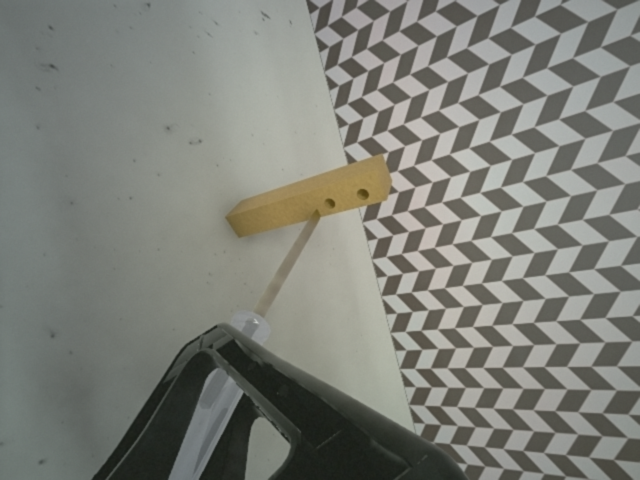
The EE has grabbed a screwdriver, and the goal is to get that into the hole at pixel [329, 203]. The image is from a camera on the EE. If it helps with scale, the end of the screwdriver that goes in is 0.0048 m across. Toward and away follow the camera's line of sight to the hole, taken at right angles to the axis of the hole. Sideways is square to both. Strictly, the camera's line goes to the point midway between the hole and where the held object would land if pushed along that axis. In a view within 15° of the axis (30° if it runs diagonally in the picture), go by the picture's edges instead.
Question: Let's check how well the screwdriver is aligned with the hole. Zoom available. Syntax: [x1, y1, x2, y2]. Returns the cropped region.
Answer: [270, 160, 370, 260]
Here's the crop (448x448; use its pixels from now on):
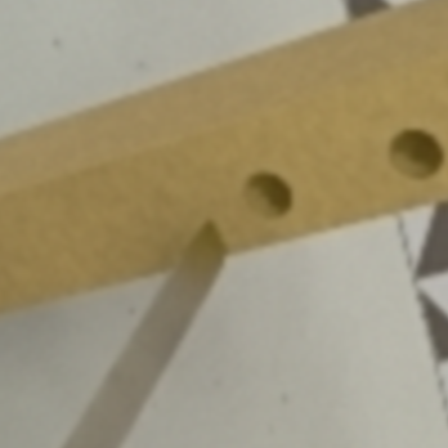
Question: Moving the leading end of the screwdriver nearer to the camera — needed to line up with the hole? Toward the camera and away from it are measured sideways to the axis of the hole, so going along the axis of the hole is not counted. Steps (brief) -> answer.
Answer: Leading end at [217, 234], hole at [267, 195]
Gap along the axis ≈ 2.8 mm
Pushed straight in, it lands at [225, 221]
Its miss has a component of 44.0 px further from the camera
Scale that way ≈ 7.26 px/mm
Offset = 44.0 / 7.26 = 6.1 mm
Answer: yes
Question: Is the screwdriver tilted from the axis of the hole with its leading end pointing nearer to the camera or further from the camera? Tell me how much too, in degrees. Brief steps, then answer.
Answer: Leading end at [217, 234]
30 mm back along its center line: [121, 396]
If it were straight, that would be at [122, 396]
The difference has a component of 0.6 px further from the camera
At about 7.39 px/mm, that's 0.6 / 7.39 = 0.1 mm
Its rear end leans asin(0.1 / 30) = 0° that way
Answer: 0°
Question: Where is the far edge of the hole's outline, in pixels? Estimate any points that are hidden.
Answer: [256, 213]
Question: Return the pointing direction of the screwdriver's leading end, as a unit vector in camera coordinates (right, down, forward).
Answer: [0.31, -0.59, 0.75]
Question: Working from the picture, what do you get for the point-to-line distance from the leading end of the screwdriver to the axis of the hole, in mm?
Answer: 6.6 mm
